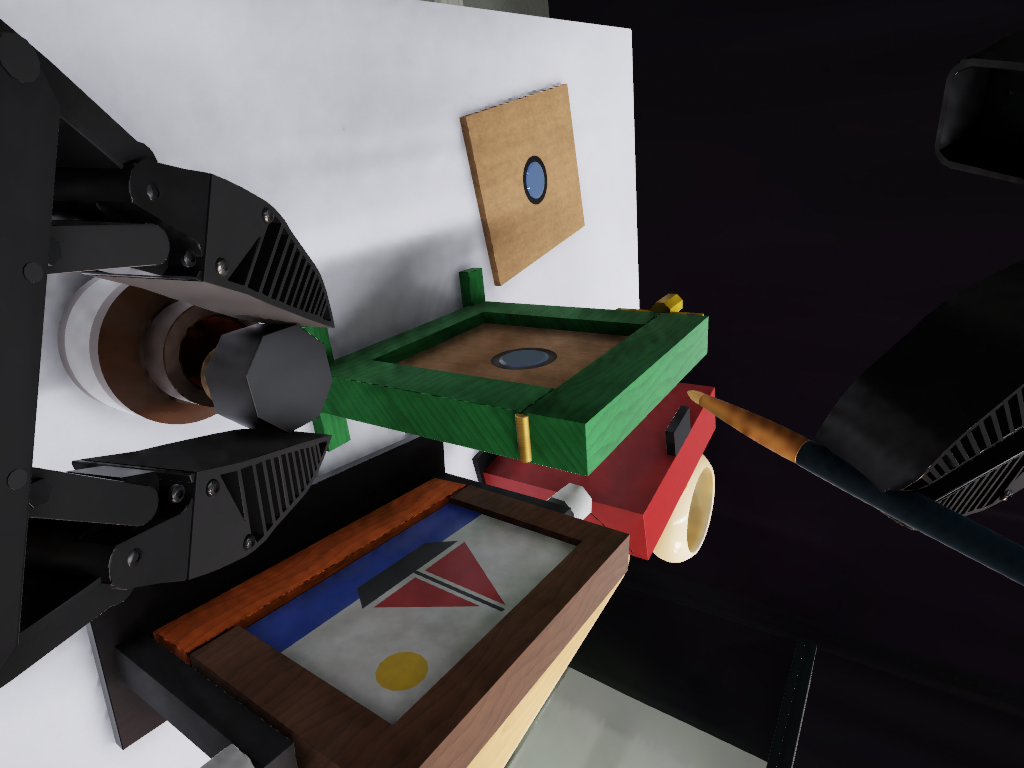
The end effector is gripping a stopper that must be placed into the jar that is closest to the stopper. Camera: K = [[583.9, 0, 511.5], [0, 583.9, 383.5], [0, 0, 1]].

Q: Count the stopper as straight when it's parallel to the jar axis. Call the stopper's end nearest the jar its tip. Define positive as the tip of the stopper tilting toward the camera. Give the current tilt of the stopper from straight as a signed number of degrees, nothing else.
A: 4.6
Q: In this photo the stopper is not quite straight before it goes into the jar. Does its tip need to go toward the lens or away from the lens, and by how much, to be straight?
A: Away from the lens, 4.6°
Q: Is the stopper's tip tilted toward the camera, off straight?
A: Yes.
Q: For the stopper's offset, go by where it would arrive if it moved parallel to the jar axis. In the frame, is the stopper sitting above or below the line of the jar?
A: Below
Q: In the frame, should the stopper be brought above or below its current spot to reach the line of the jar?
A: Above
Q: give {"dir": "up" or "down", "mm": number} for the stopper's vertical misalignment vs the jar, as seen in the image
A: {"dir": "down", "mm": 6}
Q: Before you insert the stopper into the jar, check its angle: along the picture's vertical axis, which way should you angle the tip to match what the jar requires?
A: Up
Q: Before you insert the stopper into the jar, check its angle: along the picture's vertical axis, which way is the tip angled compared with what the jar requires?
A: Down
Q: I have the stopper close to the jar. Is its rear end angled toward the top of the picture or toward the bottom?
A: Top
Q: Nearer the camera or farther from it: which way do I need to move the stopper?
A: Nearer the camera.
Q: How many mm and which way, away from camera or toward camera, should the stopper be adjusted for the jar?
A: 3 mm toward the camera.
